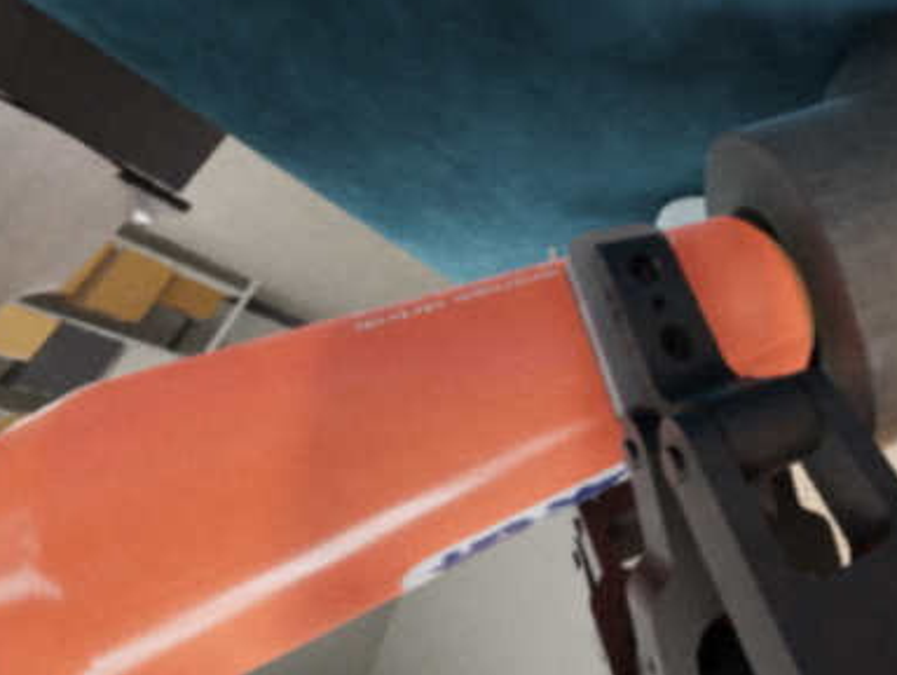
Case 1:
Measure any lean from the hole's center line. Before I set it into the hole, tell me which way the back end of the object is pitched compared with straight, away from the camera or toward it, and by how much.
Toward the camera by 17°

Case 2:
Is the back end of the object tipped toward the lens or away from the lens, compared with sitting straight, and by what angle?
Toward the lens, 17°

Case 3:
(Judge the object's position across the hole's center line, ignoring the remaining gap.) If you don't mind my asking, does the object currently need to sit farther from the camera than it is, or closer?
farther

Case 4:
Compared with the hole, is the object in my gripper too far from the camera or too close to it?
It's too close to the camera.

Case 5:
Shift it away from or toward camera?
Away
